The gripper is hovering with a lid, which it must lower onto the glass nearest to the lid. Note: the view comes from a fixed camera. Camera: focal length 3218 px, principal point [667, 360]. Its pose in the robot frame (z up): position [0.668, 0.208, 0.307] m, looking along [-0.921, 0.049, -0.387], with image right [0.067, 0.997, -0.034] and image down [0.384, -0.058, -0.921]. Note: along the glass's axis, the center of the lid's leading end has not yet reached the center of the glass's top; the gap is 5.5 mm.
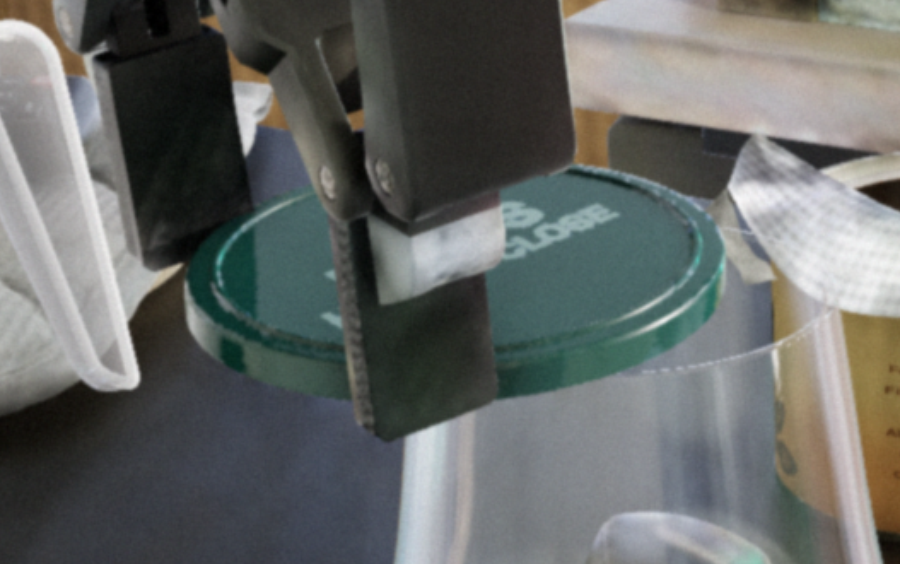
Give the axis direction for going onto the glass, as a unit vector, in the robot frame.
[0.00, 0.00, -1.00]

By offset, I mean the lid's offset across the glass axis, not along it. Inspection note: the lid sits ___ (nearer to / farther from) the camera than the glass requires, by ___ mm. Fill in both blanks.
Nearer to, 8.3 mm

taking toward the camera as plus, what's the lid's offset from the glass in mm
+8.3 mm

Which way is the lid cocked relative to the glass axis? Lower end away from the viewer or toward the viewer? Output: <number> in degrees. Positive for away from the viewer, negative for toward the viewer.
2

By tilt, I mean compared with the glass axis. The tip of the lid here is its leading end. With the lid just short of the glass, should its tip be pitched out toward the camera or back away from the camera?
Out toward the camera

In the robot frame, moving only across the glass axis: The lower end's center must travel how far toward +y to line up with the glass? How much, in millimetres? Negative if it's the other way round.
28.1

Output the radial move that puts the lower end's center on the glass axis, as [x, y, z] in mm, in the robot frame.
[-8.0, 28.1, 0.0]

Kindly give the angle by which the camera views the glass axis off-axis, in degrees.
68

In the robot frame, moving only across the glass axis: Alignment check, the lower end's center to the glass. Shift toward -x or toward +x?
-x

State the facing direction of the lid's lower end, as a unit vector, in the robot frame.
[-0.04, 0.01, -1.00]

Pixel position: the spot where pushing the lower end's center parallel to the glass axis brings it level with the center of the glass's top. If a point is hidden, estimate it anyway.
[458, 320]

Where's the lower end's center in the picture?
[456, 289]

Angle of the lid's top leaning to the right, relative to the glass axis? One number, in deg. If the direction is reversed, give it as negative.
0

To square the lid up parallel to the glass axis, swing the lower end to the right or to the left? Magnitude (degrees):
0°

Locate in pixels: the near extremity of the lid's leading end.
[455, 406]

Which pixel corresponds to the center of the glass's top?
[625, 293]
